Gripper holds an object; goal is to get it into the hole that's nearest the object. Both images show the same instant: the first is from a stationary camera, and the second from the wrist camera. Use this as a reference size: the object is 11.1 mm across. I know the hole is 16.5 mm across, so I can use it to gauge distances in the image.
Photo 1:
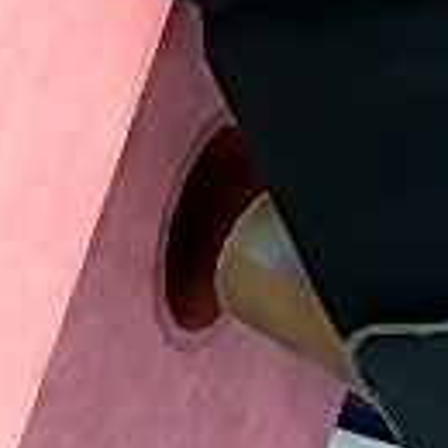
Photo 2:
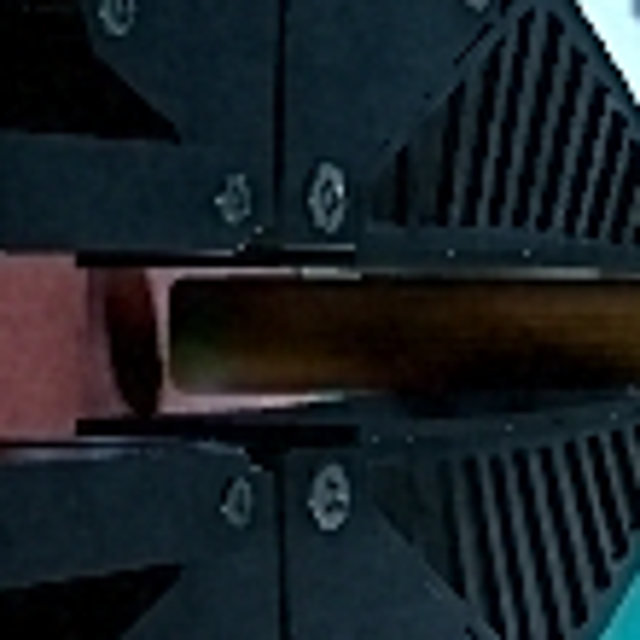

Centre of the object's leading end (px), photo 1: (253, 242)
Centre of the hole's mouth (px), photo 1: (218, 227)
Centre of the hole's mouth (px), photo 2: (133, 332)
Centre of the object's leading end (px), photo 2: (168, 336)
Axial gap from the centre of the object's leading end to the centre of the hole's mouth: 3.4 mm
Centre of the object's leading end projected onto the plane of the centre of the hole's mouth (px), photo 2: (135, 340)
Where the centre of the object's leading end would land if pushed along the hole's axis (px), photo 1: (213, 232)

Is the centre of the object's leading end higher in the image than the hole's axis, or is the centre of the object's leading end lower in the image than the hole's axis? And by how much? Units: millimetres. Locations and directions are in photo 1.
Lower, 0.4 mm

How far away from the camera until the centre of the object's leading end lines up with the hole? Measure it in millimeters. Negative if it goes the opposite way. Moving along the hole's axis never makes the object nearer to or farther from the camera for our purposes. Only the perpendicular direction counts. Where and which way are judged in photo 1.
0.6

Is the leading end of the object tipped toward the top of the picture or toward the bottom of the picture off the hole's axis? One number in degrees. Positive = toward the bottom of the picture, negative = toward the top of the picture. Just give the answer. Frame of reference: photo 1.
-14.7

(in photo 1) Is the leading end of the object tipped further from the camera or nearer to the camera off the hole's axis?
Further

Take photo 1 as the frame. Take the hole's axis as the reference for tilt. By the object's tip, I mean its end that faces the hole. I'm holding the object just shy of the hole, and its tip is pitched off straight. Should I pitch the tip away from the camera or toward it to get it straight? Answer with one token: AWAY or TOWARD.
TOWARD
